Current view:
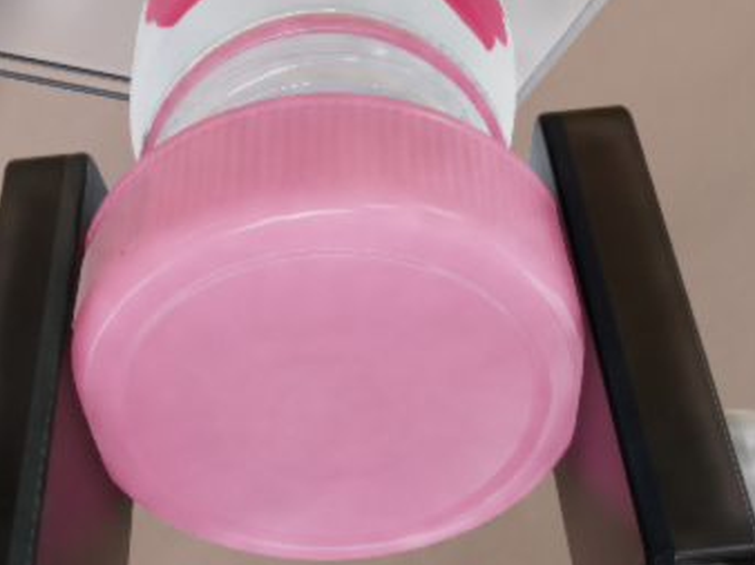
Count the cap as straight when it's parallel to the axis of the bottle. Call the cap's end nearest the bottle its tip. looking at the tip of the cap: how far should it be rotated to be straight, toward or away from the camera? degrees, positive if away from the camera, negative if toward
+15°
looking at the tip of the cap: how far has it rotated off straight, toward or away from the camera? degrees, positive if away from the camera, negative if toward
-15°
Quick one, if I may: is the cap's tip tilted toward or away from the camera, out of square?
Toward
